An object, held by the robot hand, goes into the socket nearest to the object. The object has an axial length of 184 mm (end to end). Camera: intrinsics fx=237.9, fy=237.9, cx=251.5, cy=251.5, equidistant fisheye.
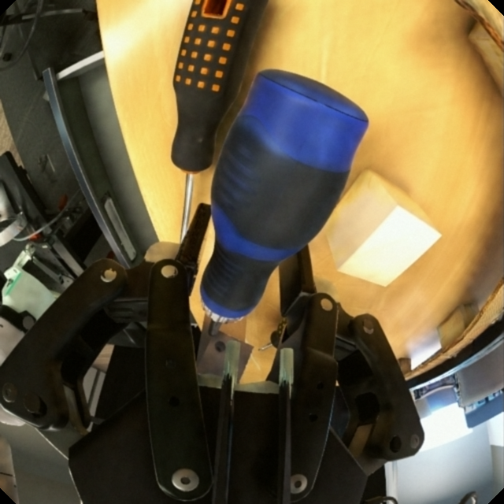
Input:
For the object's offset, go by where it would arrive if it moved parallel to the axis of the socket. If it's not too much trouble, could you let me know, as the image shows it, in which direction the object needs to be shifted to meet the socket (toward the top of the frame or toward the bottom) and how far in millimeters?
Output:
Toward the bottom of the frame, 11.7 mm

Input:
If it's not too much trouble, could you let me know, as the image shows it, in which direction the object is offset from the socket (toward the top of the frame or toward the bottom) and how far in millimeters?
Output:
Toward the top of the frame, 11.7 mm

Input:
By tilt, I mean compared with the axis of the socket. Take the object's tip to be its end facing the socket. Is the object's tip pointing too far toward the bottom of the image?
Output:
Yes

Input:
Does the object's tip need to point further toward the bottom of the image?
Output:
No

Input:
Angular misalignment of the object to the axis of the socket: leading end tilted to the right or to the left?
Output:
Left

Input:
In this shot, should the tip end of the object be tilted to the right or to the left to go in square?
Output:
It should be tilted to the right.
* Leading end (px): (212, 332)
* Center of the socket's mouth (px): (220, 346)
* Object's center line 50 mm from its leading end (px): (222, 308)
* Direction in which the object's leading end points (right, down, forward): [-0.28, 0.60, 0.75]
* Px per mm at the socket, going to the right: 1.2
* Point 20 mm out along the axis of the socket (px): (223, 342)

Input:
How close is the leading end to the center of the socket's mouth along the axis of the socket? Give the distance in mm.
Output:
Unclear when looking along the axis: about 0 to 15 mm. A side view would help.
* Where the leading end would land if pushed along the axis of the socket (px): (212, 332)
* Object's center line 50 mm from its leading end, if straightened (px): (218, 316)
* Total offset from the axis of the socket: 13.7 mm
